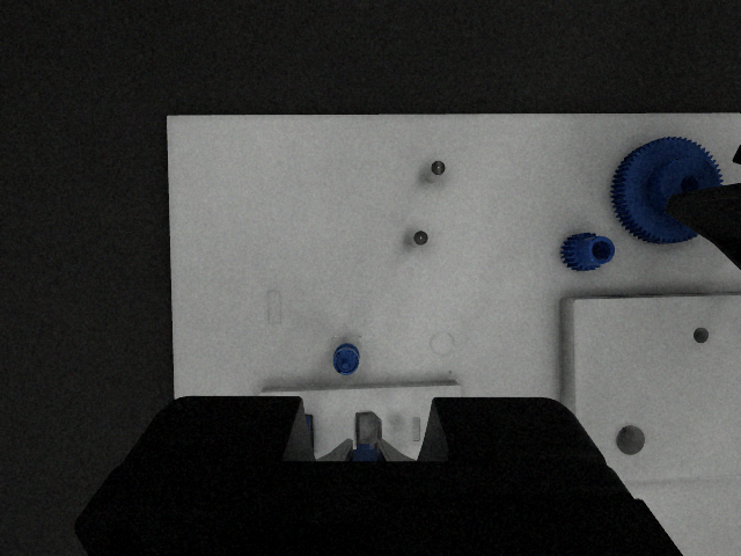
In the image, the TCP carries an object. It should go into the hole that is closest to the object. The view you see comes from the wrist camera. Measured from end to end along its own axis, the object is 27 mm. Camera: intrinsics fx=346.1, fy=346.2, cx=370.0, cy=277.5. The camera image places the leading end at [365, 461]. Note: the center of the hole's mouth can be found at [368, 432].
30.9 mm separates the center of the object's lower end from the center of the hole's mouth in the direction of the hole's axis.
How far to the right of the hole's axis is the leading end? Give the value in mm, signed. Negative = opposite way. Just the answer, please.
-3
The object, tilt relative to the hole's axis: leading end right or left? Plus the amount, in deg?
Right, 1°
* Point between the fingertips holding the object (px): [363, 447]
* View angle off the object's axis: 27°
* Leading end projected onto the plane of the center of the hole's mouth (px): [364, 432]
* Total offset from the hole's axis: 3 mm
